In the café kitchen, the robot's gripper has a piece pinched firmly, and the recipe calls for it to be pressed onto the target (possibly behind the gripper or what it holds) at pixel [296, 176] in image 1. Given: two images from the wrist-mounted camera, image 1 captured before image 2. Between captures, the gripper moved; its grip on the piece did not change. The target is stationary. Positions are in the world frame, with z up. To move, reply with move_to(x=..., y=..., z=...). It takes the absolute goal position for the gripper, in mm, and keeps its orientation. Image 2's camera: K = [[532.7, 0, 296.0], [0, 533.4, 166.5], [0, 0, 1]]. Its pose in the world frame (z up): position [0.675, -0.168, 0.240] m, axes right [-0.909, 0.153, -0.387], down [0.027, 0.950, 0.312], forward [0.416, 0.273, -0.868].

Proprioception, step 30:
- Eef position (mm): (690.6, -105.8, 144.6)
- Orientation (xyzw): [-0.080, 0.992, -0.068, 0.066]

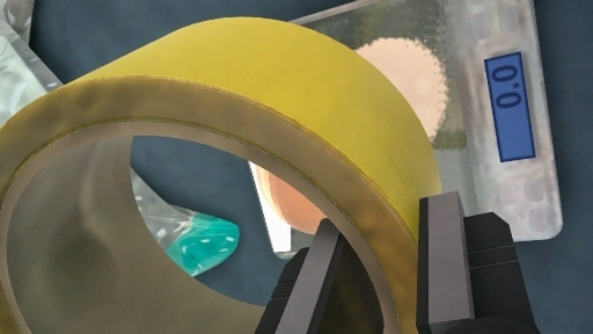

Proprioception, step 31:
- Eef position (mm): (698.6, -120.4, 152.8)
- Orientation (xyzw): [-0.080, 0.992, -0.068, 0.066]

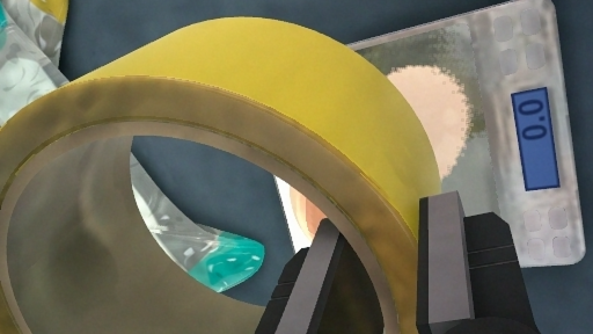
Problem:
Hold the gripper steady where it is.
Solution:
move_to(x=698.6, y=-120.4, z=152.8)
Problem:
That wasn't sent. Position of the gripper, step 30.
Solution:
(690.6, -105.8, 144.6)
